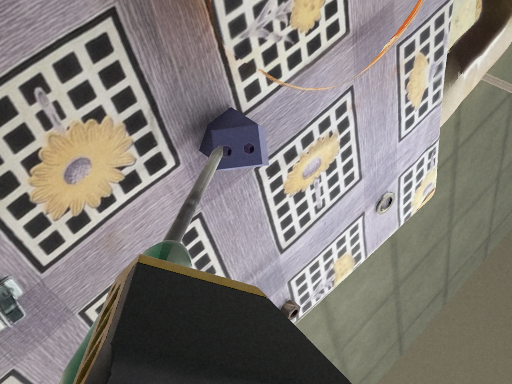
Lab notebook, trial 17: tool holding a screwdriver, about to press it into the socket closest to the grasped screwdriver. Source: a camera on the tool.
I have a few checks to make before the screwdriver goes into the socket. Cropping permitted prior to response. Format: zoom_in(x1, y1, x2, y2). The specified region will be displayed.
zoom_in(160, 80, 260, 180)
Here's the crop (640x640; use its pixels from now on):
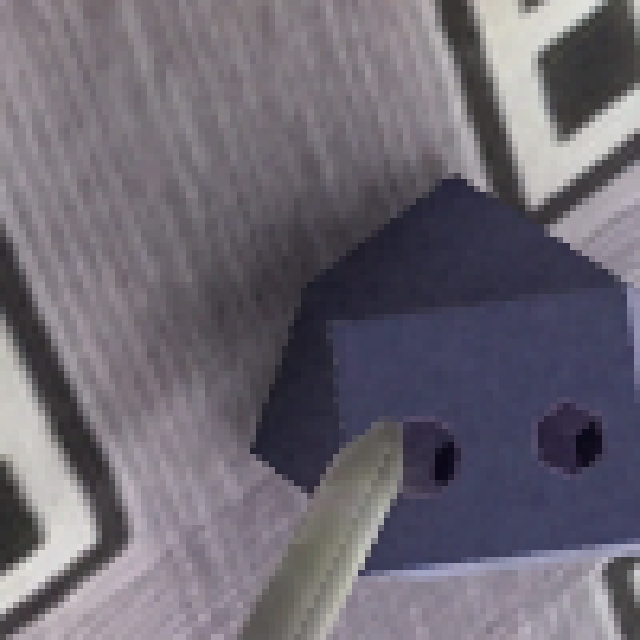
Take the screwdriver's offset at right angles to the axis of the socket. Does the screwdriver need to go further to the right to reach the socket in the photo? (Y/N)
N
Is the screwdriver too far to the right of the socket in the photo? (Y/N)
Y
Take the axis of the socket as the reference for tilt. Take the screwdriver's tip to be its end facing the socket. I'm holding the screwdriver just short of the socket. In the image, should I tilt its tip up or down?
Down
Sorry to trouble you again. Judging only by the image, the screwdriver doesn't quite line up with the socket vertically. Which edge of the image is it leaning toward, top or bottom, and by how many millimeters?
Top, 1 mm
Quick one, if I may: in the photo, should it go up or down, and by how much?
Down, 1 mm
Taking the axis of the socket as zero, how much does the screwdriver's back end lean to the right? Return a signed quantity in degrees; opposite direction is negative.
4
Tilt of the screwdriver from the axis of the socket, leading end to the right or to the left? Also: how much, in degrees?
Left, 4°
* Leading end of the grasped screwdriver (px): (388, 432)
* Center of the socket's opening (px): (421, 457)
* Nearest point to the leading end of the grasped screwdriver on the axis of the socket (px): (365, 446)
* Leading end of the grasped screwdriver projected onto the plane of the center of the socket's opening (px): (442, 445)
